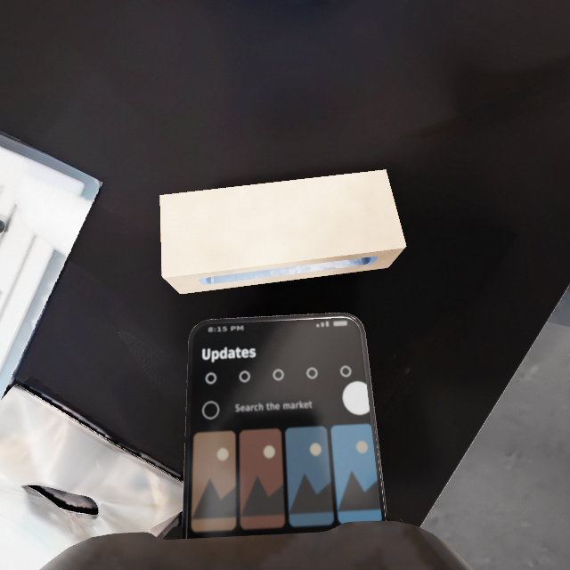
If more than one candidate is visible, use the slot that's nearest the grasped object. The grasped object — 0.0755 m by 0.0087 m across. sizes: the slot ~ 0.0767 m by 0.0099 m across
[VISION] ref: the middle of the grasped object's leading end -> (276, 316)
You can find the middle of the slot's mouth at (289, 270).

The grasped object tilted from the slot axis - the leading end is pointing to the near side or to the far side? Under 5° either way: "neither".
neither

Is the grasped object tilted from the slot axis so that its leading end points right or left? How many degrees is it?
Right, 5°

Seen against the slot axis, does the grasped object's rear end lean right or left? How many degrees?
Left, 5°

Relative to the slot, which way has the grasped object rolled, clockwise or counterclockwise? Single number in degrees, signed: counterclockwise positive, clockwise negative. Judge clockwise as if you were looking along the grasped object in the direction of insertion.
+1

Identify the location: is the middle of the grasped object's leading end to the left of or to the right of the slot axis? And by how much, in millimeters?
Left, 8.6 mm

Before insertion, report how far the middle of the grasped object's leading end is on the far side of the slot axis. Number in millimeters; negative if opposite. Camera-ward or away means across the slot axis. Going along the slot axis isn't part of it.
-2.0

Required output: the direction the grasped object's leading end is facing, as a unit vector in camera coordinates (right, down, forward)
[-0.05, -0.96, 0.29]

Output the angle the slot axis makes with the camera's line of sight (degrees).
70°

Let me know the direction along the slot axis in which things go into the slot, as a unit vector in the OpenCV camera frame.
[-0.13, -0.94, 0.30]

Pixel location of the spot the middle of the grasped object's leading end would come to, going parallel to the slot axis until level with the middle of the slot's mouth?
(270, 271)

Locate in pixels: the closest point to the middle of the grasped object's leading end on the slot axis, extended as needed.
(295, 314)

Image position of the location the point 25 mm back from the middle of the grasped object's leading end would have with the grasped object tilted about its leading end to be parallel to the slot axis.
(283, 375)

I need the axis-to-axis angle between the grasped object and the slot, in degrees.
5°
